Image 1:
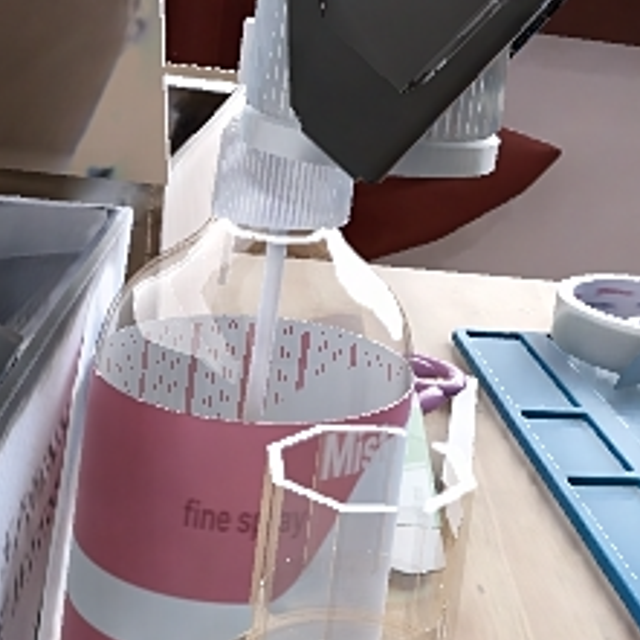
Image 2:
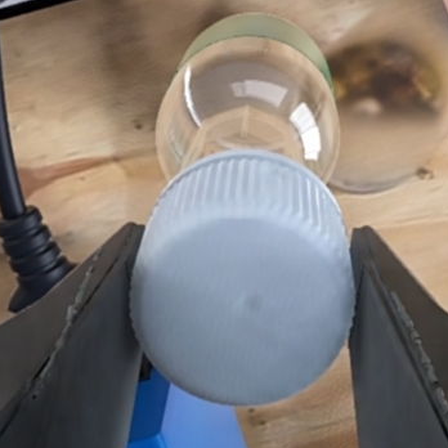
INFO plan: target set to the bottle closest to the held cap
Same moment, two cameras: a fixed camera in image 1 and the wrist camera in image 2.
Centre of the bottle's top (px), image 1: (370, 465)
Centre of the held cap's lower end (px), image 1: (368, 150)
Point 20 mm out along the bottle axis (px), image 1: (390, 308)
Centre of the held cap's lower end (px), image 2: (246, 243)
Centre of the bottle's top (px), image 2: (239, 194)
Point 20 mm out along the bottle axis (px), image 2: (235, 232)
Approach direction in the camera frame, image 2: [0.00, -0.26, 0.97]
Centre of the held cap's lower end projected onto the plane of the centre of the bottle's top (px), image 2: (252, 167)
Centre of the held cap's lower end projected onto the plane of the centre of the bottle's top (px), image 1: (329, 449)

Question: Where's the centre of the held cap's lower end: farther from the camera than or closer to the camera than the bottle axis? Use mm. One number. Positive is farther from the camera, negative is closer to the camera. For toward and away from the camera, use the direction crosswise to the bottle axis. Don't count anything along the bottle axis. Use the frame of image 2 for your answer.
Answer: -6

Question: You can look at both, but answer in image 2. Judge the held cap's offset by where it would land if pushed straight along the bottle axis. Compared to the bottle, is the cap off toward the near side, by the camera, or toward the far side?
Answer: Toward the near side, 6 mm.

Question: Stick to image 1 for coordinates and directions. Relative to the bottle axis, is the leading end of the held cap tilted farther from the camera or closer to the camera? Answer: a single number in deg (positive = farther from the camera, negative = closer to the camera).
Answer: 0.0
